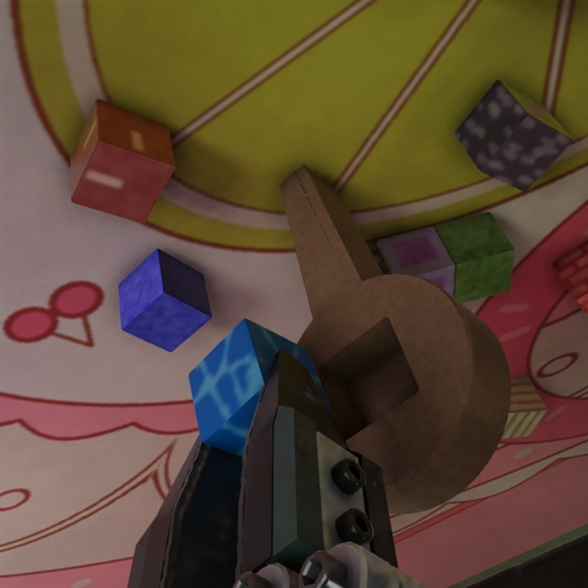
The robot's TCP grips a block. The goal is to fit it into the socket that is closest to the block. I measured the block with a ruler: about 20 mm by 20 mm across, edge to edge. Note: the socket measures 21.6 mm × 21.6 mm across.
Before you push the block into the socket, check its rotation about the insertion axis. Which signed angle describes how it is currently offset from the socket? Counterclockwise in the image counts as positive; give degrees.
+4°

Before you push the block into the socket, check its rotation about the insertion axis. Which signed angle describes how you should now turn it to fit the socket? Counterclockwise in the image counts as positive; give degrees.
-4°

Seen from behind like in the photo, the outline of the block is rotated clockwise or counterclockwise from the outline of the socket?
counterclockwise

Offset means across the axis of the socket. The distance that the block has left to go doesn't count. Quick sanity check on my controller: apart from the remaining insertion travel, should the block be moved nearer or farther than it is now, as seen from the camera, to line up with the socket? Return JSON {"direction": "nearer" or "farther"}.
{"direction": "nearer"}

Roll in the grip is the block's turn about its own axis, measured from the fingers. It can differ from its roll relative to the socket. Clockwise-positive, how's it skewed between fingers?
-2°

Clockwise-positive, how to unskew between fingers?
+2°

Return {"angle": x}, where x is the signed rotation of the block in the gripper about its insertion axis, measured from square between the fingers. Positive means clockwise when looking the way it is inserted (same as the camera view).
{"angle": -2}

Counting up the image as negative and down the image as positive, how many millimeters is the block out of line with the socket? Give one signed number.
+13.5 mm

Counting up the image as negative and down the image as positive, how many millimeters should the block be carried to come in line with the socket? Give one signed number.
-13.5 mm

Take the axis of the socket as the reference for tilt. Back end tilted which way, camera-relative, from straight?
Away from the camera.

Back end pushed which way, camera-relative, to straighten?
Toward the camera.

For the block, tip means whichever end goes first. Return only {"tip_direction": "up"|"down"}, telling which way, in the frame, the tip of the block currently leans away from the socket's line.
{"tip_direction": "up"}

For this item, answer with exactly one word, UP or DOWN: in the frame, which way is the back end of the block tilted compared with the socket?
DOWN
